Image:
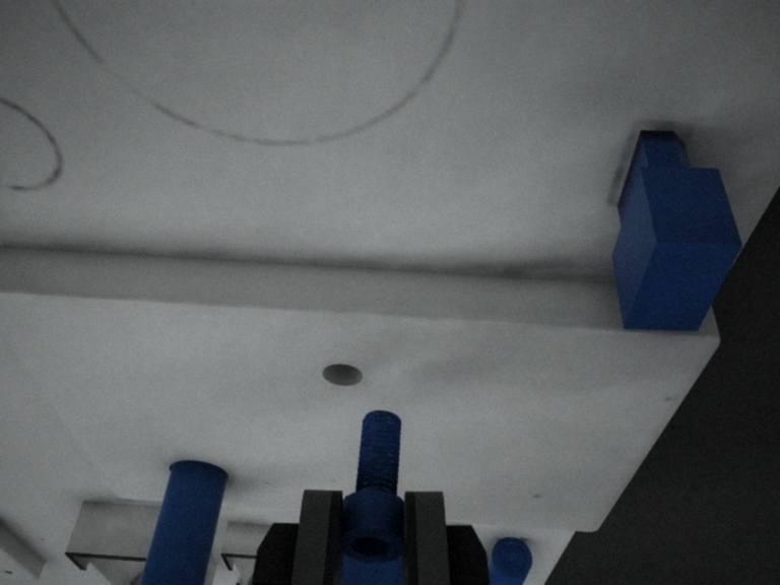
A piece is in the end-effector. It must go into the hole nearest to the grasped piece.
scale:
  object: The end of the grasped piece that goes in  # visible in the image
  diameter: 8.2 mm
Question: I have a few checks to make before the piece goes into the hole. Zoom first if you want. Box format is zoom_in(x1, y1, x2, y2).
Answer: zoom_in(220, 315, 490, 585)
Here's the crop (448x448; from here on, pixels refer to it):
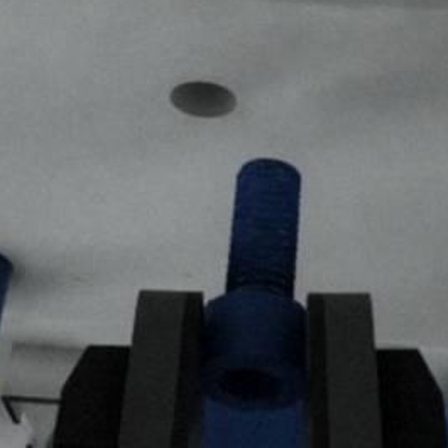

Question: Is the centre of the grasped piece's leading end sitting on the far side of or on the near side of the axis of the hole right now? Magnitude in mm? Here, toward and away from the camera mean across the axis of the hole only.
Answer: Near side, 2.2 mm

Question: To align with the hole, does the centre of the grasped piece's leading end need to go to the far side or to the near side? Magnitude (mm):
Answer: Far side, 2.2 mm

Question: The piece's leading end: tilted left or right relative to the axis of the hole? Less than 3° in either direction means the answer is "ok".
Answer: ok

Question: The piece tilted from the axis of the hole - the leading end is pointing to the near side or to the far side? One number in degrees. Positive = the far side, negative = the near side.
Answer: +10

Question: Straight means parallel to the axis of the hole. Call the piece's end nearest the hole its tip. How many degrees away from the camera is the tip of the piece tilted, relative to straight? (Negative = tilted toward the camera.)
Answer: 10°

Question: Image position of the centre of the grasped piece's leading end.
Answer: [269, 174]

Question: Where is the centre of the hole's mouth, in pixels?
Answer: [203, 100]

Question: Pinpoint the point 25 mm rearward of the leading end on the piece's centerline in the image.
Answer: [253, 354]

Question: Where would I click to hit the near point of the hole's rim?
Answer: [204, 82]

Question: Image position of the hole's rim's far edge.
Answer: [202, 118]

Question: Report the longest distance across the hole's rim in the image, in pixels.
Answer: 67 px

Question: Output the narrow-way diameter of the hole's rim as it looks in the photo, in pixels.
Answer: 35 px

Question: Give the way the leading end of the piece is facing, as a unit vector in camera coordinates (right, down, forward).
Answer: [0.06, -0.67, 0.74]

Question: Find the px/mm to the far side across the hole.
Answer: 3.9

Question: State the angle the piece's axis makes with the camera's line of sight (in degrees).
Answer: 52°

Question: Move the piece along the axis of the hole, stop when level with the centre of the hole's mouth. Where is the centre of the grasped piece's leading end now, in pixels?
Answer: [275, 99]
